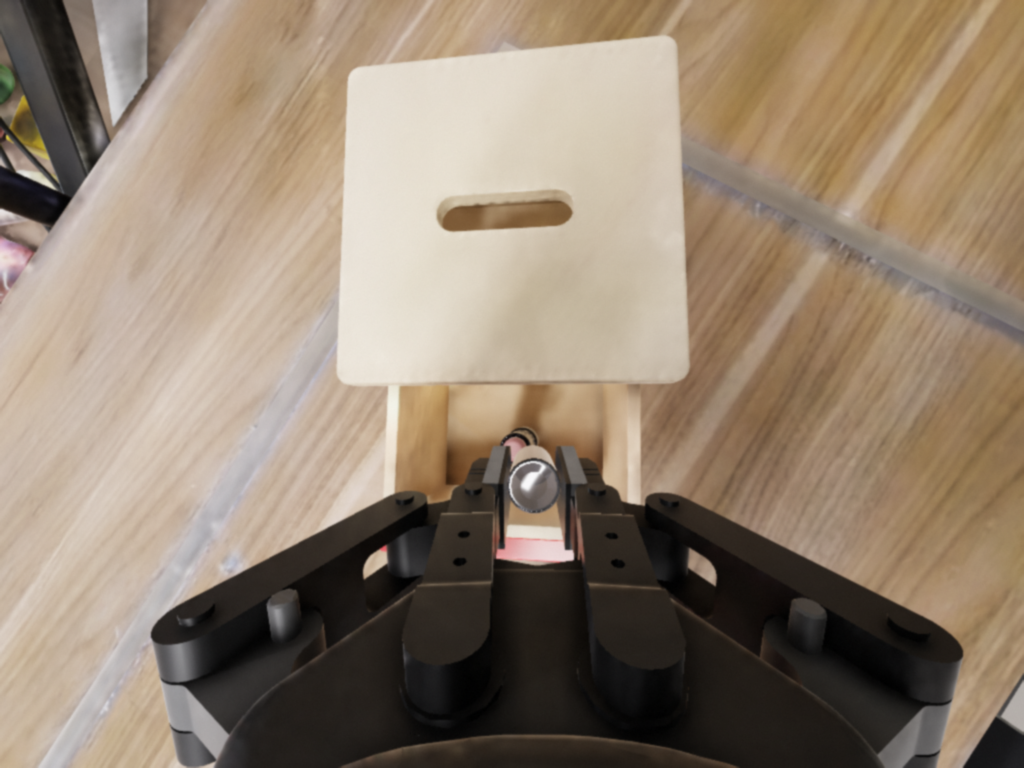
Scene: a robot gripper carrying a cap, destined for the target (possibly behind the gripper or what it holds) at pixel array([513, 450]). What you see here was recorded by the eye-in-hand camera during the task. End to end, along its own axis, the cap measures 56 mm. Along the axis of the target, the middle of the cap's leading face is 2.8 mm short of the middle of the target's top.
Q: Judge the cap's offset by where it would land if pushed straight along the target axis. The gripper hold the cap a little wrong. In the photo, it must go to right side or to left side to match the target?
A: Left side

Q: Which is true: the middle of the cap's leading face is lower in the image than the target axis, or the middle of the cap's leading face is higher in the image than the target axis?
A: Lower

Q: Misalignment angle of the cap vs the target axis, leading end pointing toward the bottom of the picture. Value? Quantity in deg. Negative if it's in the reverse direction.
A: 0

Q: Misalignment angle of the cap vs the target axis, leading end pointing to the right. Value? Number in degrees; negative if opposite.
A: -4

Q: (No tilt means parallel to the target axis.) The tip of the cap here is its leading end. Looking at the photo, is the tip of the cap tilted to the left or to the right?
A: To the left.

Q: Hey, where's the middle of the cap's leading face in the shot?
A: [532, 465]

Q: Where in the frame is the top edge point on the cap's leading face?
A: [532, 445]

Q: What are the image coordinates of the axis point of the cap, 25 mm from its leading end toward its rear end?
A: [533, 472]

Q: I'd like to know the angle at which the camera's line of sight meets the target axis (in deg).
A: 8

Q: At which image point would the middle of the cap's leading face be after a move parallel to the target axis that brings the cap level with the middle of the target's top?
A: [533, 464]
